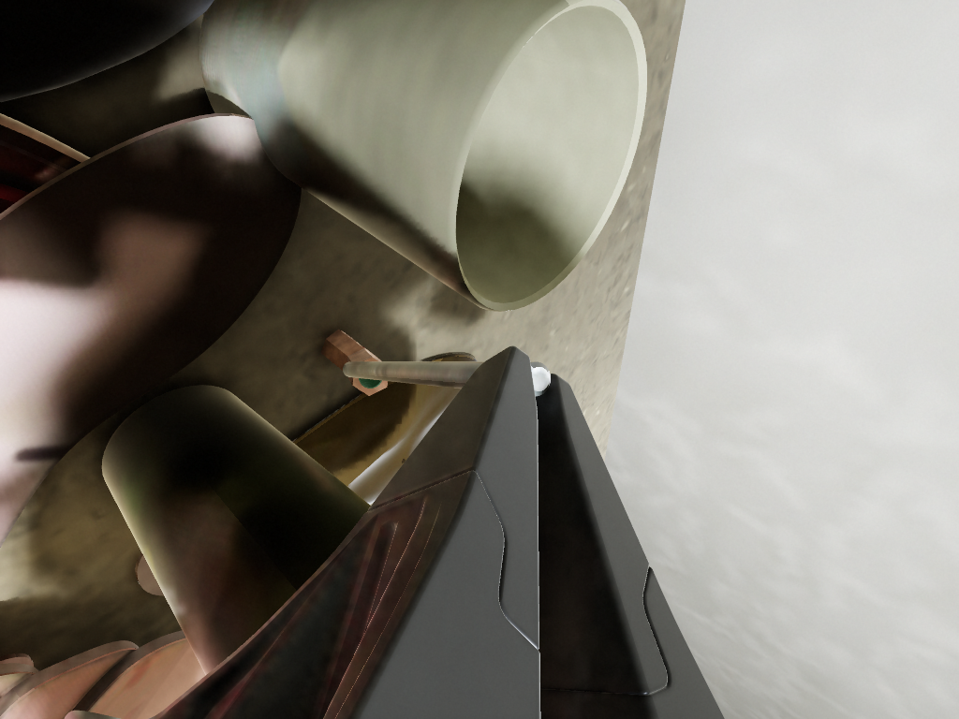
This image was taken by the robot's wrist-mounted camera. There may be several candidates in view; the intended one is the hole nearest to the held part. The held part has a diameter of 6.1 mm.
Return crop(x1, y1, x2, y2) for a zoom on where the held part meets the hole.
crop(310, 300, 430, 420)
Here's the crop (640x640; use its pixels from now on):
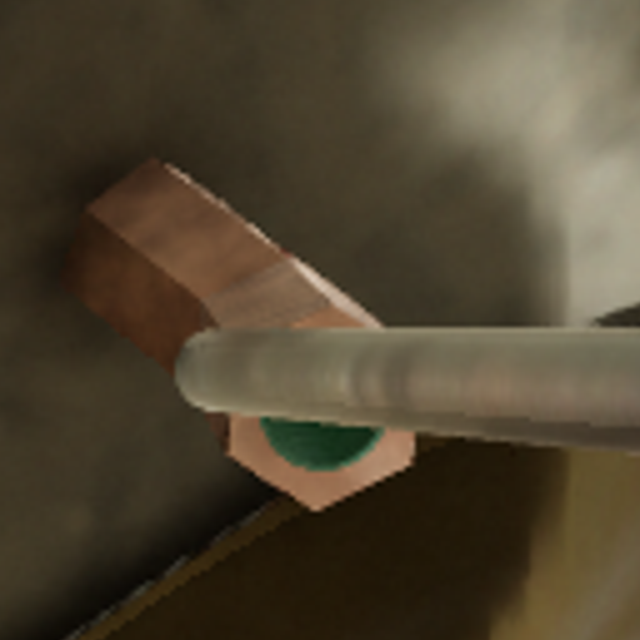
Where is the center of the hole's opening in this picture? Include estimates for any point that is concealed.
(324, 408)
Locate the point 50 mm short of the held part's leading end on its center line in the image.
(417, 380)
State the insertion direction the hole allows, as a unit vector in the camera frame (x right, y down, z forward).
[-0.31, -0.12, 0.94]
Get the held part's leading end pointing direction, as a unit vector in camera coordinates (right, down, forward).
[-0.45, 0.00, 0.89]
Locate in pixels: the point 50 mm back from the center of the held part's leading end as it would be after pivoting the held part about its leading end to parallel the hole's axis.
(282, 488)
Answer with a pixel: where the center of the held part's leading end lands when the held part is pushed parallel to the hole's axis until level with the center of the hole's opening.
(210, 366)
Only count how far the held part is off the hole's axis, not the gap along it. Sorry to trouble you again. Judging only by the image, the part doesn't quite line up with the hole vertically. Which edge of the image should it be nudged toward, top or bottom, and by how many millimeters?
Bottom, 3.7 mm
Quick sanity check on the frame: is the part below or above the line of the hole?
Above
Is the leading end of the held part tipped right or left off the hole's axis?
left
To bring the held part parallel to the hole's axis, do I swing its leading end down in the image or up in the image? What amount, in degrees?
up, 7 degrees
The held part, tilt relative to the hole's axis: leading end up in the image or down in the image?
down
